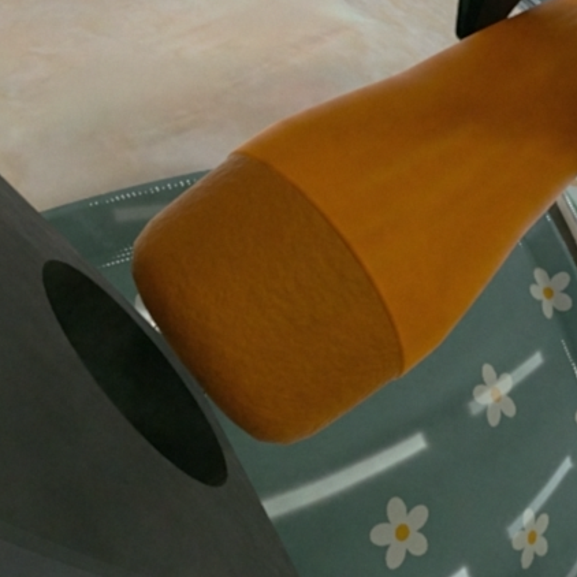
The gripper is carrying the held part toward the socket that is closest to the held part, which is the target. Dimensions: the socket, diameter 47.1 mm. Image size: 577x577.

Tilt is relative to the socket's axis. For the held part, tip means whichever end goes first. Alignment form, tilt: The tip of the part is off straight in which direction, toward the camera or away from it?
The tip is off straight by 1.6° toward the camera.

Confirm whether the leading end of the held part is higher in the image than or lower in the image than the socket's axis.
lower

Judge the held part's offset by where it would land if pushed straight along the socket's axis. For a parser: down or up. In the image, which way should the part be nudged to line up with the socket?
up

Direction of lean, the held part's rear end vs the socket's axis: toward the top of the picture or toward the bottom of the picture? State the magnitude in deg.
1.0° down

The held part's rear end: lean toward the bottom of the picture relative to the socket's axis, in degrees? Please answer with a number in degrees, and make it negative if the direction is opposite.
1.0
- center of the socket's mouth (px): (142, 367)
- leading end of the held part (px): (184, 362)
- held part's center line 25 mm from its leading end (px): (304, 272)
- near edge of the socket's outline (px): (103, 391)
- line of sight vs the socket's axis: 76.9°
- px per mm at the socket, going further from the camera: 1.4
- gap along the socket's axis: 6.0 mm
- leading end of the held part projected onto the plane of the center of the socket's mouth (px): (156, 384)
